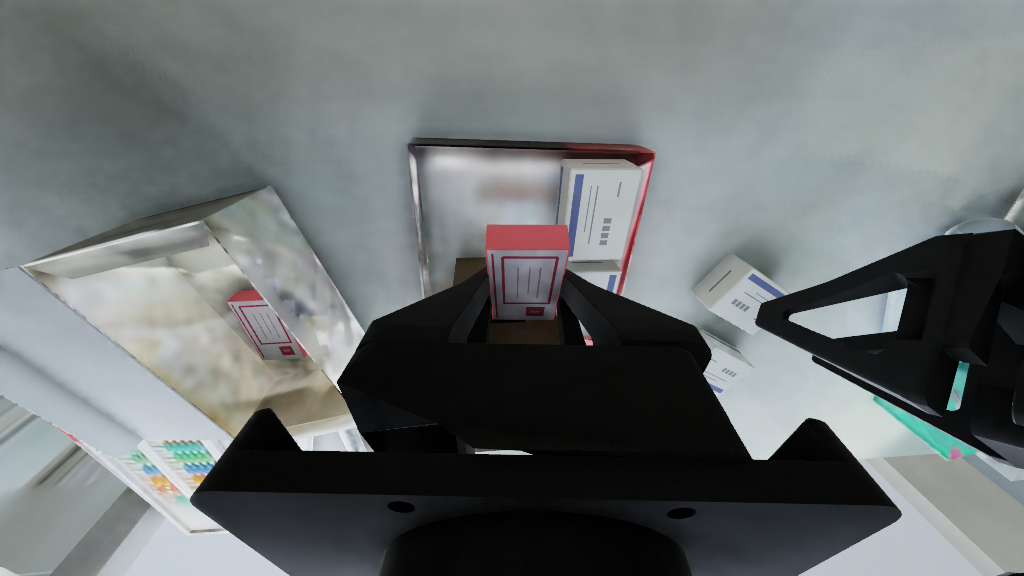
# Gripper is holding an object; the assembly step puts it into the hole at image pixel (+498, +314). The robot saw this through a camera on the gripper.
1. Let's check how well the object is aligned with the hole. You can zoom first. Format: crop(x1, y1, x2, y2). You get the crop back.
crop(400, 170, 570, 340)
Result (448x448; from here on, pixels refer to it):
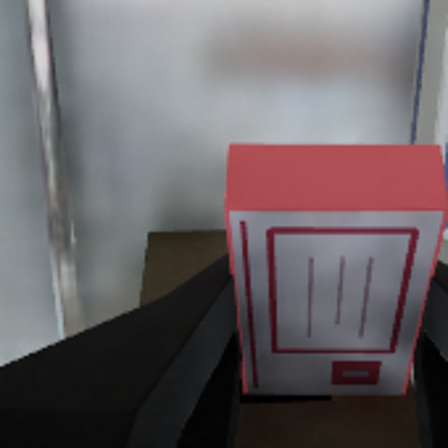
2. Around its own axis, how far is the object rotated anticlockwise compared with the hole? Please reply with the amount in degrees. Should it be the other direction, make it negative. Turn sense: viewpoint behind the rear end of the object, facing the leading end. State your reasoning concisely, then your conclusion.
Across its leading end, its midline runs from (244, 366) to (403, 366)
Matched to the hole, that would run from (244, 372) to (402, 360)
So it's rolled about 5° clockwise
Answer: -5
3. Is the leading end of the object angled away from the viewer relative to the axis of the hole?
Yes
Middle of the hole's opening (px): (258, 382)
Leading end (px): (323, 366)
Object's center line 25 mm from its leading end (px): (328, 291)
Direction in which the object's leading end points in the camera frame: [0.00, 0.55, 0.84]
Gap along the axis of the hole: 4.4 mm
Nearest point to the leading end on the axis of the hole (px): (258, 363)
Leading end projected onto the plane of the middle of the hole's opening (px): (322, 384)
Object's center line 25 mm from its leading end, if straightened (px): (330, 250)
